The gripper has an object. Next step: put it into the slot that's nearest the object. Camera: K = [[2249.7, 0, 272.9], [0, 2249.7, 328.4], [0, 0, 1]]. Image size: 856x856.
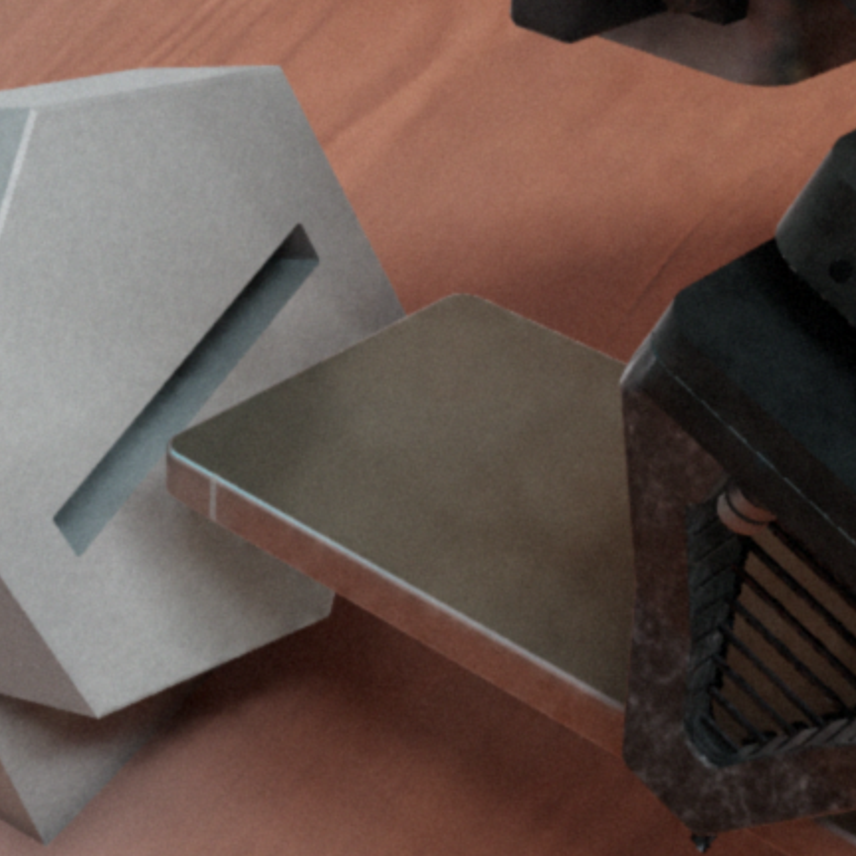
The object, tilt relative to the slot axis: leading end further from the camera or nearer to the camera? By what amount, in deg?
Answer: 5.0° nearer
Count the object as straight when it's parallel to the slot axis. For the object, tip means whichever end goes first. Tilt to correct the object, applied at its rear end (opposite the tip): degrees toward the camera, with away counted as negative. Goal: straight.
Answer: 5.0°
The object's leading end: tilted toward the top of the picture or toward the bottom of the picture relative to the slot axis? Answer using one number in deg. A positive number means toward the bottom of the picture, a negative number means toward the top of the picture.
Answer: -17.5
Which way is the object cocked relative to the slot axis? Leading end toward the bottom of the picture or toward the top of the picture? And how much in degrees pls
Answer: 17.5° up
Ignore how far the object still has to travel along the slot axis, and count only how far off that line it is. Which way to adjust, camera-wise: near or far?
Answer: Near.
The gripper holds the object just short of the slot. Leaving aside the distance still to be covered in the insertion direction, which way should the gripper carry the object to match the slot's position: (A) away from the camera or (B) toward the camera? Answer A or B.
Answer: B
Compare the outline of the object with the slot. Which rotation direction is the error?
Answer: Clockwise
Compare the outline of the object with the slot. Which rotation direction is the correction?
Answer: Counterclockwise
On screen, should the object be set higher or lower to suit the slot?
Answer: lower
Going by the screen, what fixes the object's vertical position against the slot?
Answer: Bring it lower
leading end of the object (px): (316, 381)
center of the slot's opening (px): (194, 382)
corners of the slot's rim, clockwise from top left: (299, 221), (320, 261), (78, 559), (51, 518)
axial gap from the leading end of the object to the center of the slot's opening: 26 mm
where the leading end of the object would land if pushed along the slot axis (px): (207, 370)
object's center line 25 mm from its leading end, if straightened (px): (430, 393)
